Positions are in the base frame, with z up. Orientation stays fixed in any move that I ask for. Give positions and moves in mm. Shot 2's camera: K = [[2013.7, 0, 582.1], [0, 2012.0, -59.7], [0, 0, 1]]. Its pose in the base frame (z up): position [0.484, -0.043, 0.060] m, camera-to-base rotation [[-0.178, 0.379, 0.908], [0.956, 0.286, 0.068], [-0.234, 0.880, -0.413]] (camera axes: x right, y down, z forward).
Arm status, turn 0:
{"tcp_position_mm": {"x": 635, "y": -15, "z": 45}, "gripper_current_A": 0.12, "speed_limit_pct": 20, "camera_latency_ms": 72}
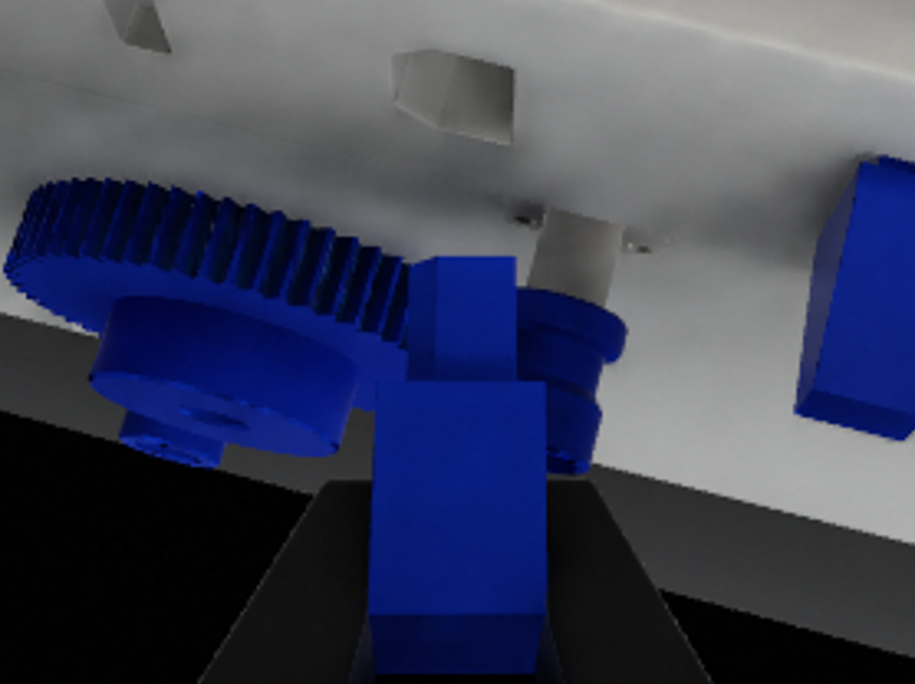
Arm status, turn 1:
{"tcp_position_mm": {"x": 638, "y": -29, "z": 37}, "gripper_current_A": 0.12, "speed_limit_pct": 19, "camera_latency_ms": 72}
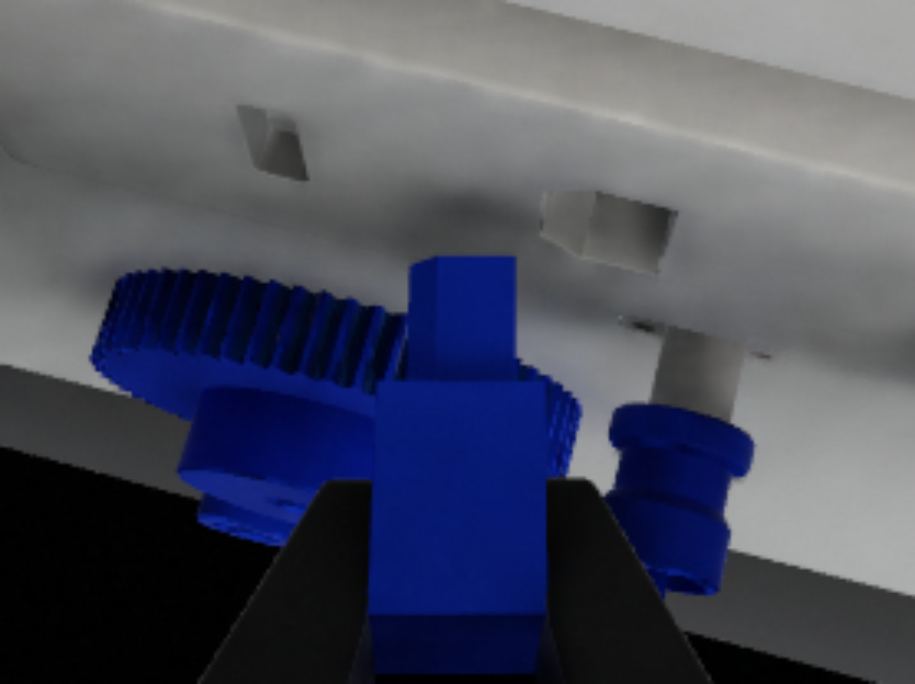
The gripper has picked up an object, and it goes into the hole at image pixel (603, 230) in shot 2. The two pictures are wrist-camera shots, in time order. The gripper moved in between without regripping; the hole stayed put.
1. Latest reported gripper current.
0.12 A

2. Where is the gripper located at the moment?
{"x": 638, "y": -29, "z": 37}

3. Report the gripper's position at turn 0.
{"x": 635, "y": -15, "z": 45}
